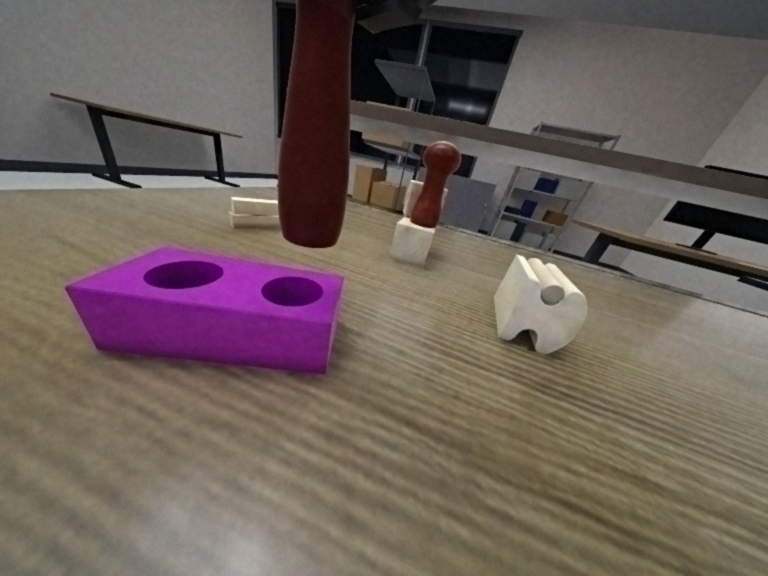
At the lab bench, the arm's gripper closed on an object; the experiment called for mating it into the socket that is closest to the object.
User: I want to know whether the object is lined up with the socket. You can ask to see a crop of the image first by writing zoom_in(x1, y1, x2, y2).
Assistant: zoom_in(90, 0, 500, 410)
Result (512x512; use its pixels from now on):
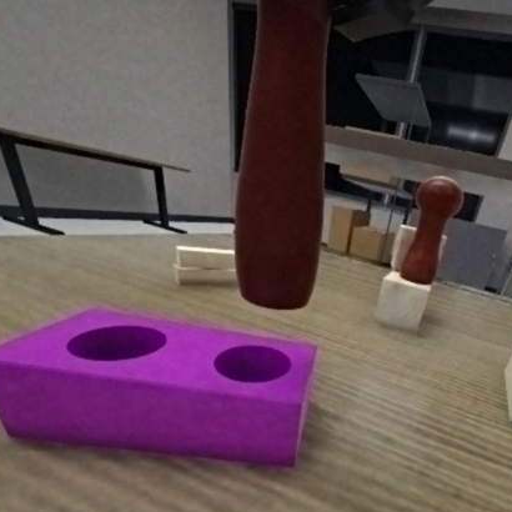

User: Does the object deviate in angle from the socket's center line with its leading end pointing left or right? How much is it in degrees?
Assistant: 1 degree left

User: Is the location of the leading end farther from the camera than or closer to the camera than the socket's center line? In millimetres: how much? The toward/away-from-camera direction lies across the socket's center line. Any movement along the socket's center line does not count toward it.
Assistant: 1.8 mm farther

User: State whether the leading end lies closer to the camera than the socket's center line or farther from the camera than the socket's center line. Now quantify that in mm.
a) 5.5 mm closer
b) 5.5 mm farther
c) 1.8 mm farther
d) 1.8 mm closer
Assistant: c
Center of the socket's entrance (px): (254, 362)
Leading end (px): (275, 298)
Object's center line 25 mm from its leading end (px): (283, 185)
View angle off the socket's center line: 59 degrees
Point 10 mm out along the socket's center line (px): (255, 328)
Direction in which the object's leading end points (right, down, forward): [-0.22, 0.85, 0.48]

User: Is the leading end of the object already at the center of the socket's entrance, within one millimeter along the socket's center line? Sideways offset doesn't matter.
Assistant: No
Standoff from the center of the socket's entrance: 17.9 mm
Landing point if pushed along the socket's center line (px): (272, 359)
